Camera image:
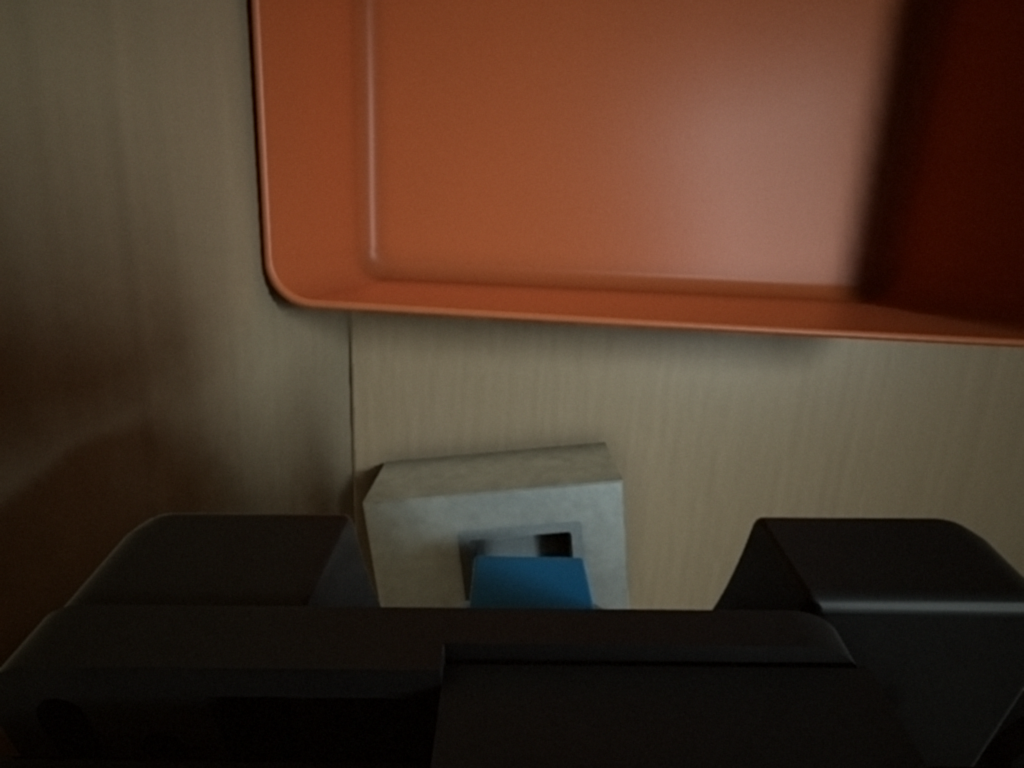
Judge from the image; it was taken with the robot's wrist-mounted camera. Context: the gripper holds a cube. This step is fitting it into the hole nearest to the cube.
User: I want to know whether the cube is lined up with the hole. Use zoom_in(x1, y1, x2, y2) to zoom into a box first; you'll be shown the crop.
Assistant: zoom_in(340, 410, 660, 730)
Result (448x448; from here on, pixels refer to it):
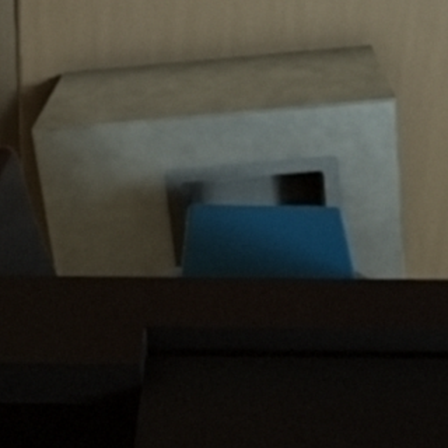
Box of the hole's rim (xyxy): [180, 170, 333, 305]
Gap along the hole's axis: 24 mm
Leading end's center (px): x=262, y=269
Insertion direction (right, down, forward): [0.00, -0.24, 0.97]
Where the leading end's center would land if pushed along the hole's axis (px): x=259, y=203

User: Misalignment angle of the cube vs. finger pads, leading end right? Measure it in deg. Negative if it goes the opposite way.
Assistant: -1
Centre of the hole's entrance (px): x=258, y=239
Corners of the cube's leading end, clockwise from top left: x=188, y=201, x=341, y=204, x=333, y=333, x=188, y=330

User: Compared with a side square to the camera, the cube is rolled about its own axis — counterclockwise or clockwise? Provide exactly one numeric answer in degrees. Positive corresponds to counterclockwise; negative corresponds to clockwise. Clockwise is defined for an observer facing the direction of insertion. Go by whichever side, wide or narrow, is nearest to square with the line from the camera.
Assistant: -4
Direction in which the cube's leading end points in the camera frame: [0.00, -0.25, 0.97]

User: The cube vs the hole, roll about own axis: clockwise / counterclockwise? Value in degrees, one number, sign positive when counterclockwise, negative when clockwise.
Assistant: -7
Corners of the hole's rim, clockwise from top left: x=180, y=182, x=323, y=170, x=333, y=294, x=195, y=305

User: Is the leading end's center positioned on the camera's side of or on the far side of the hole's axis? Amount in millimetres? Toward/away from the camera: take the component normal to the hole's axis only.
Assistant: 9 mm to the camera's side

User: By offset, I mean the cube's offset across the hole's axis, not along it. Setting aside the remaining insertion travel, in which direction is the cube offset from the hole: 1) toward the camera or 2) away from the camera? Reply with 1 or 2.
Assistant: 1
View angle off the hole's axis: 33 degrees
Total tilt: 1 degree
